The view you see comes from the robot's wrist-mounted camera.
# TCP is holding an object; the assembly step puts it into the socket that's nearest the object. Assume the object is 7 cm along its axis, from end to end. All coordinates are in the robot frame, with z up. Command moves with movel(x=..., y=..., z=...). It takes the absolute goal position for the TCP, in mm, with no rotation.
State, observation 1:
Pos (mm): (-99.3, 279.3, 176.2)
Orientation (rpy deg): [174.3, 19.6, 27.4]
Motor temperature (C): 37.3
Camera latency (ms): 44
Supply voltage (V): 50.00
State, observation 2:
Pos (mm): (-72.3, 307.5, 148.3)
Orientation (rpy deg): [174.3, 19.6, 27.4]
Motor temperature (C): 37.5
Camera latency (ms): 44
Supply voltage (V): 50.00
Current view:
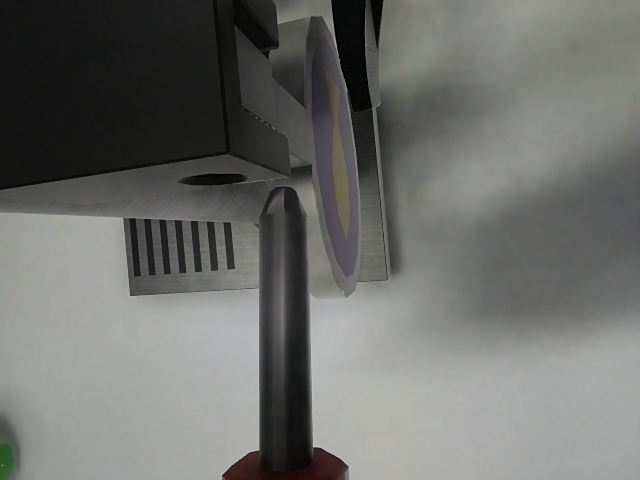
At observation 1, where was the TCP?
(-99.3, 279.3, 176.2)
